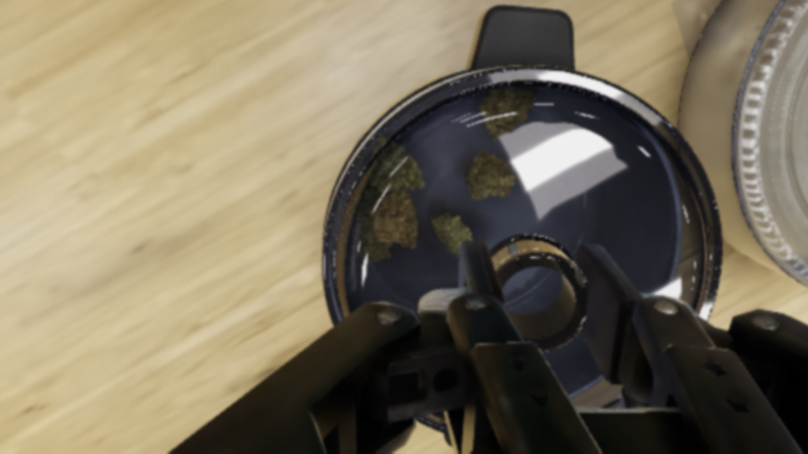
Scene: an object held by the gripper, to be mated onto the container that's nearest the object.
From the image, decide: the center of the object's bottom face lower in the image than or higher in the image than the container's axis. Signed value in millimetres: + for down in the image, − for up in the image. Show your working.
Leading end at (521, 268), container at (510, 255)
Gap along the axis ≈ 13.3 mm
Pushed straight on, it lands at (509, 253)
Its miss has a component of 2.2 px up in the image
Scale that way ≈ 2.82 px/mm
Offset = 2.2 / 2.82 = 0.8 mm
Answer: -0.8
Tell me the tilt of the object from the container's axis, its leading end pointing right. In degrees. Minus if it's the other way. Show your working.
Leading end at (521, 268)
20 mm back along its center line: (532, 292)
If it were straight, that would be at (541, 293)
The difference has a component of 9.4 px left
At about 3.44 px/mm, that's 9.4 / 3.44 = 2.7 mm
Its tail end leans asin(2.7 / 20) = 8° that way, so its leading end points right
Answer: 8
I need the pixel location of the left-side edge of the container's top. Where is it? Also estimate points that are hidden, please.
(321, 265)
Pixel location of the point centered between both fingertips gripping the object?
(529, 273)
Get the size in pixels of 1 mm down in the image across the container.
2.8
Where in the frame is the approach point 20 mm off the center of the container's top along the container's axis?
(528, 278)
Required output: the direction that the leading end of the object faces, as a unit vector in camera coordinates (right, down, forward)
[-0.01, -0.23, 0.97]
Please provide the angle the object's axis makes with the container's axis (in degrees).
8
